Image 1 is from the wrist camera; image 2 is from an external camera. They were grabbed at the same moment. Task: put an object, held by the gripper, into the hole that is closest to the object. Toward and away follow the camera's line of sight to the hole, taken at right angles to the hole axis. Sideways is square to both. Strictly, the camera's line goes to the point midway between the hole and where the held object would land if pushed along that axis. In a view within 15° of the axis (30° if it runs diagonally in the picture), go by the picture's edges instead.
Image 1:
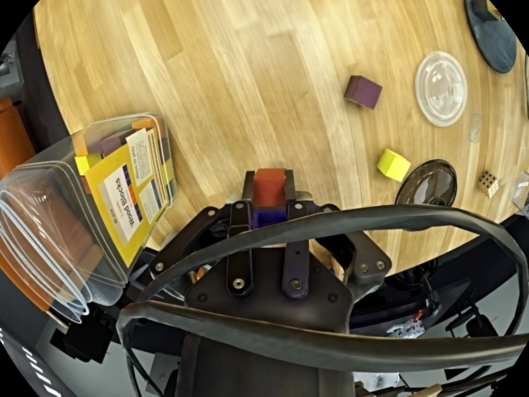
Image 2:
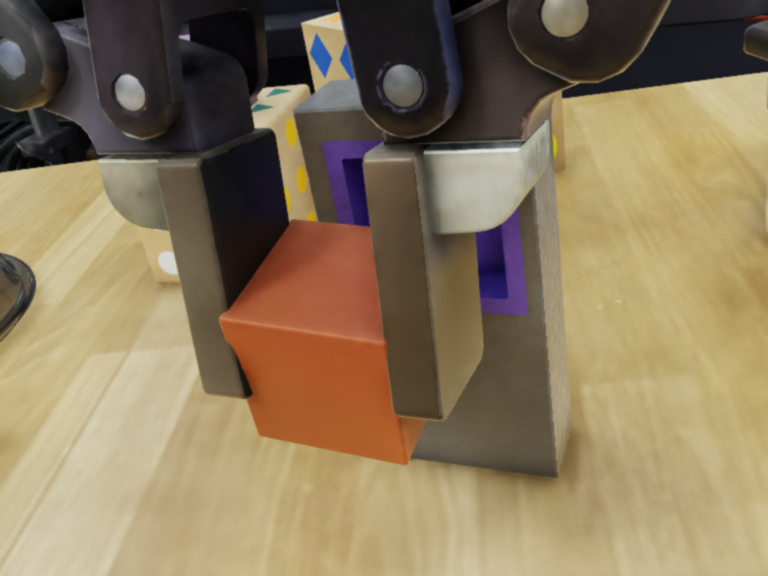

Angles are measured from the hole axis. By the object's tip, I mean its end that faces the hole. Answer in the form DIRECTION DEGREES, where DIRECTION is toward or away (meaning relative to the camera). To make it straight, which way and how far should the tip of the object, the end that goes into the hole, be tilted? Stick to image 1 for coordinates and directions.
away 8.0

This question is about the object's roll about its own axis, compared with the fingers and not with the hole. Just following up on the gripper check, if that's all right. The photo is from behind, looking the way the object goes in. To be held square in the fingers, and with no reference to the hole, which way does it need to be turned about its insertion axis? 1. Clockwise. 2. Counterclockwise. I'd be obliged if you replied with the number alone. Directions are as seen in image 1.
2

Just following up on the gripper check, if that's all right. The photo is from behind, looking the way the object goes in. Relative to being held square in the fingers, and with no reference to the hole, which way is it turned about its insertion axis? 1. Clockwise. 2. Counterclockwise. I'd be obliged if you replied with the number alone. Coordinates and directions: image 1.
1

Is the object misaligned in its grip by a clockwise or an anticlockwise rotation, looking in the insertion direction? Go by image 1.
Clockwise

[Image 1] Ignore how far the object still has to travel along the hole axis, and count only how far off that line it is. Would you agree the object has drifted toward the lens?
Yes

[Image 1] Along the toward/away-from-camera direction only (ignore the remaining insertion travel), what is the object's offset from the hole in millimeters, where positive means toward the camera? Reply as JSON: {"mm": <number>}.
{"mm": 2.6}

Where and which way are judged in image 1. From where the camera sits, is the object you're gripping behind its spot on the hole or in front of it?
In front

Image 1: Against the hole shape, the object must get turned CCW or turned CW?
CCW

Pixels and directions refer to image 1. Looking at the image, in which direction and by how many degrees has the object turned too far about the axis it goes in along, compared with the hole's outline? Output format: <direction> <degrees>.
clockwise 5.2

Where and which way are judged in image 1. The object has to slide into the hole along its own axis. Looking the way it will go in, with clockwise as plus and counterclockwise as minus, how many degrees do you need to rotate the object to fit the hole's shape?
-5.2°
